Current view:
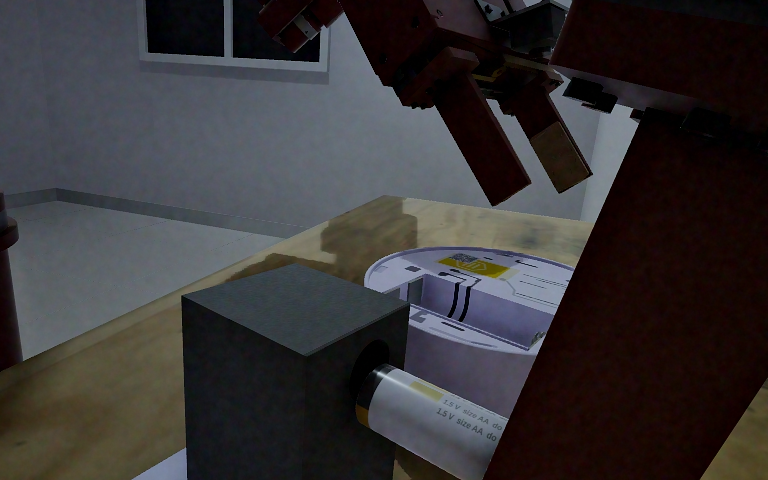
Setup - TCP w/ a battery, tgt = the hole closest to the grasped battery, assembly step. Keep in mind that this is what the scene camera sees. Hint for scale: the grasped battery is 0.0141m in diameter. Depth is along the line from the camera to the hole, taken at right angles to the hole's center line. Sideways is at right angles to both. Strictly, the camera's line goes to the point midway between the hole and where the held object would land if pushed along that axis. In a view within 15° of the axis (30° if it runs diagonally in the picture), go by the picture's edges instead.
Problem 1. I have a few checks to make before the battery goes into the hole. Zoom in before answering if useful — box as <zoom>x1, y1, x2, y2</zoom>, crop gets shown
<zoom>300, 250, 530, 480</zoom>
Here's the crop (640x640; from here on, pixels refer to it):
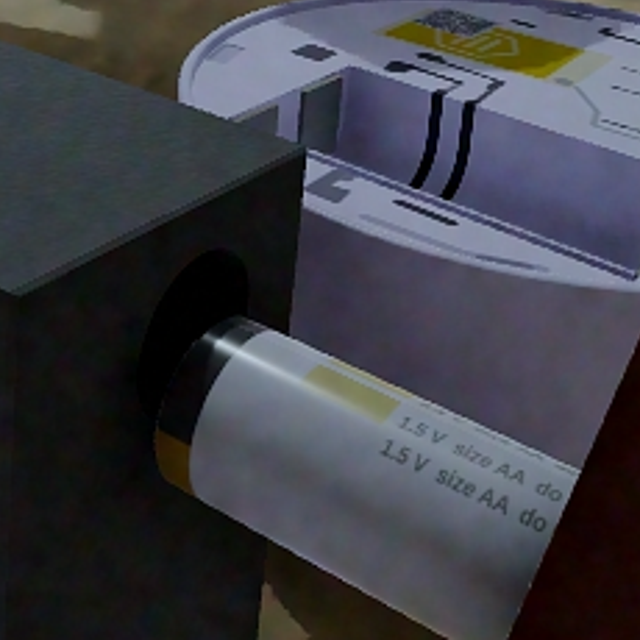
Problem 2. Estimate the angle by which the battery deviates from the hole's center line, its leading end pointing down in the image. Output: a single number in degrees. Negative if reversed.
-1
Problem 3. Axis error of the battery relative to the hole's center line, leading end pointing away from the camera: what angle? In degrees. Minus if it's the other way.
-1
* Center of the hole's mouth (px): (196, 336)
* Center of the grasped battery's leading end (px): (205, 396)
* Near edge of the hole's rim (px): (153, 314)
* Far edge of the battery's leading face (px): (239, 411)
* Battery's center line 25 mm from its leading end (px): (486, 539)
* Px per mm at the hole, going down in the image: 12.5
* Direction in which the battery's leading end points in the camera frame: [-0.81, -0.24, 0.53]
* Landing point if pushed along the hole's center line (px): (176, 382)
